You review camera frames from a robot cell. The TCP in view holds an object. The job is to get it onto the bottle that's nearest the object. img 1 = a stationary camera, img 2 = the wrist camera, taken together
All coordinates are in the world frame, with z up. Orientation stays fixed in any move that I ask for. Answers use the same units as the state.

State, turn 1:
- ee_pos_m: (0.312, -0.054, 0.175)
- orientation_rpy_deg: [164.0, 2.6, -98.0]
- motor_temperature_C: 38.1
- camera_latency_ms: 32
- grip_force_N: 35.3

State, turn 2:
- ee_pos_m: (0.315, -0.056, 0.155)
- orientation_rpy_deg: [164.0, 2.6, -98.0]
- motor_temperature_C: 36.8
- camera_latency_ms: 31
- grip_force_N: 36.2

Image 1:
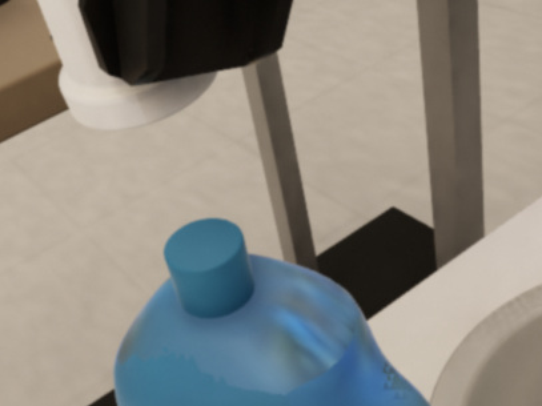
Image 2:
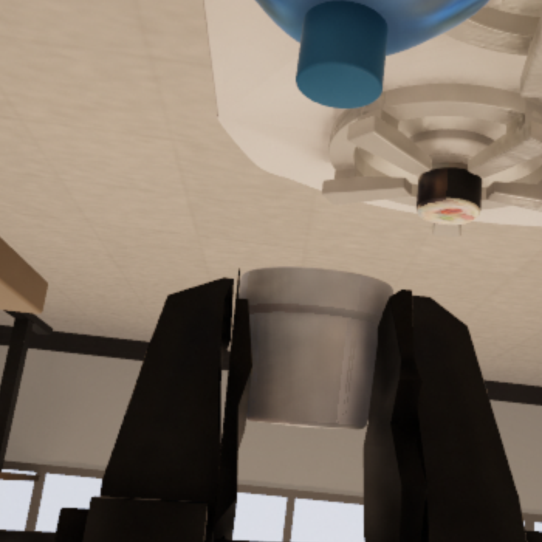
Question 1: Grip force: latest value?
36.2 N

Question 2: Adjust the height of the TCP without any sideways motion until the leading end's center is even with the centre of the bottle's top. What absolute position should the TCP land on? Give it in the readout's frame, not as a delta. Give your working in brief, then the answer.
Now at (0.315, -0.056, 0.155)
Move by (0.000, 0.000, -0.035)
x: 0.315 + 0.000 = 0.315
y: -0.056 + 0.000 = -0.056
z: 0.155 - 0.035 = 0.120
Answer: (0.315, -0.056, 0.120)

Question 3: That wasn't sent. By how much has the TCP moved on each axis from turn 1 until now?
(0.003, -0.002, -0.020)

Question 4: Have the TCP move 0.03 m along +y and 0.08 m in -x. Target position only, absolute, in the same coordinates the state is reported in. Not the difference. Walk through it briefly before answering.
Now at (0.315, -0.056, 0.155)
Move by (-0.080, 0.030, 0.000)
x: 0.315 - 0.080 = 0.235
y: -0.056 + 0.030 = -0.026
z: 0.155 + 0.000 = 0.155
Answer: (0.235, -0.026, 0.155)
